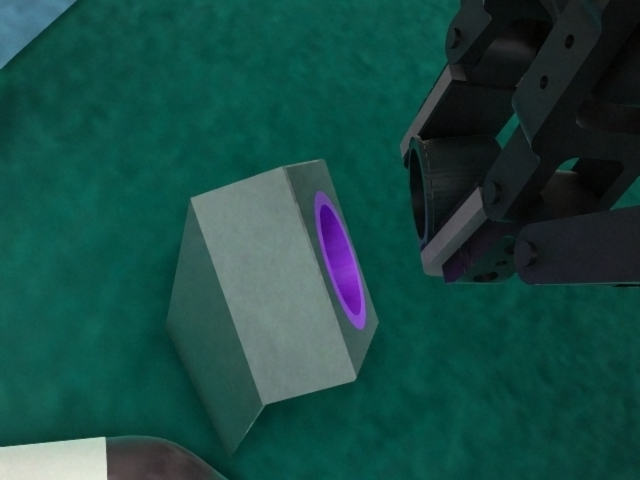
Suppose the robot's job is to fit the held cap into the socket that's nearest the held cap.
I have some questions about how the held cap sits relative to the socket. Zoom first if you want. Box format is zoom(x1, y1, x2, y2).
zoom(230, 90, 540, 400)
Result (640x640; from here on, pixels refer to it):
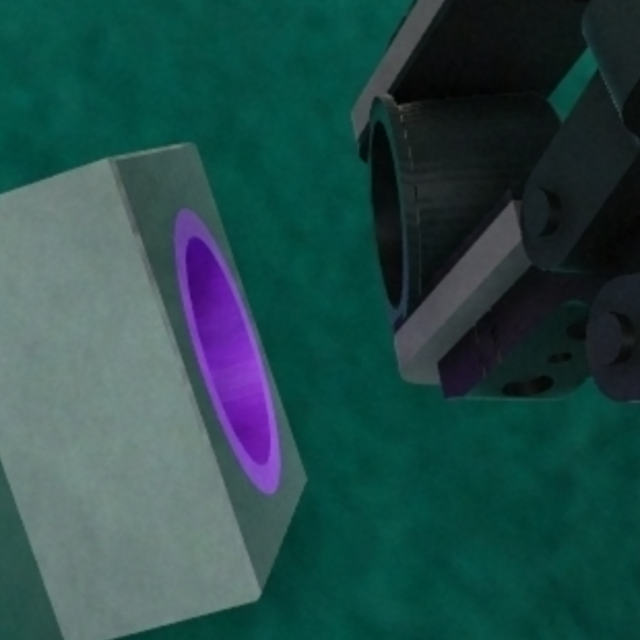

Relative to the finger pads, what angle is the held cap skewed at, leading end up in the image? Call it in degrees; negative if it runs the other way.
1

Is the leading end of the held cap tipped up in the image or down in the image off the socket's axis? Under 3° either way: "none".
Up

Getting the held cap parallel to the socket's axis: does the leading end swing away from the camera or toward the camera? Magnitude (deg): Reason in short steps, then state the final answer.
If it were straight, the held cap would be seen about 86° from end-on
It's seen about 98° from end-on
Its back end leans 98 - 86 = 12° away from the camera, so its leading end points toward the camera
So: 12° away

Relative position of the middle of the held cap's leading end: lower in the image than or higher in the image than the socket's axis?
Higher

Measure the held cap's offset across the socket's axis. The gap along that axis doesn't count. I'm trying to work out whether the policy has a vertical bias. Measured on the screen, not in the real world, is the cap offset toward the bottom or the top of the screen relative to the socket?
Top

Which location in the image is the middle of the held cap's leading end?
(386, 215)

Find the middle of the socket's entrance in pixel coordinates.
(229, 349)

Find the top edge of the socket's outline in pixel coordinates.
(194, 235)

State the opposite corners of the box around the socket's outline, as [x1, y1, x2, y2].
[185, 235, 270, 465]

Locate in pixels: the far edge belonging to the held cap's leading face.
(370, 218)

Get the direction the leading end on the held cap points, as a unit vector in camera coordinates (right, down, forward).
[-0.99, 0.10, 0.00]

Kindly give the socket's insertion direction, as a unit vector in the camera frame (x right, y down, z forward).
[-0.93, 0.29, 0.22]

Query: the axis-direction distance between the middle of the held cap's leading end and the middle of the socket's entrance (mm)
25.8
